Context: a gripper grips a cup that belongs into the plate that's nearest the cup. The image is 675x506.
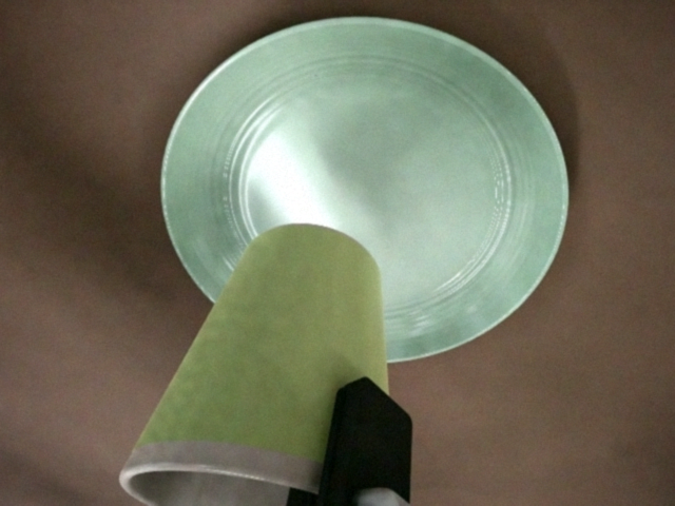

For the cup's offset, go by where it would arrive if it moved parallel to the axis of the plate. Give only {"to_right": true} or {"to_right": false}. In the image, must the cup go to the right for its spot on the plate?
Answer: {"to_right": true}

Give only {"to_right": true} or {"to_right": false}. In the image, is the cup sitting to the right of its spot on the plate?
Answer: {"to_right": false}

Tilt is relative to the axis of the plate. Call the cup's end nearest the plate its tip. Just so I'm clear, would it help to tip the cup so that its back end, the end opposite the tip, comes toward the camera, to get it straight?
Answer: Yes

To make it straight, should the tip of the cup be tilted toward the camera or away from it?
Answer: The tip should be tilted 10° away from the camera.

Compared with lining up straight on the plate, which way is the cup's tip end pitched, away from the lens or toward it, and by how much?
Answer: Toward the lens, 10°

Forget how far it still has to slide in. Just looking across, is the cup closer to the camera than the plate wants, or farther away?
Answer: closer

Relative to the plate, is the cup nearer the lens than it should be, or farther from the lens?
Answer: Nearer
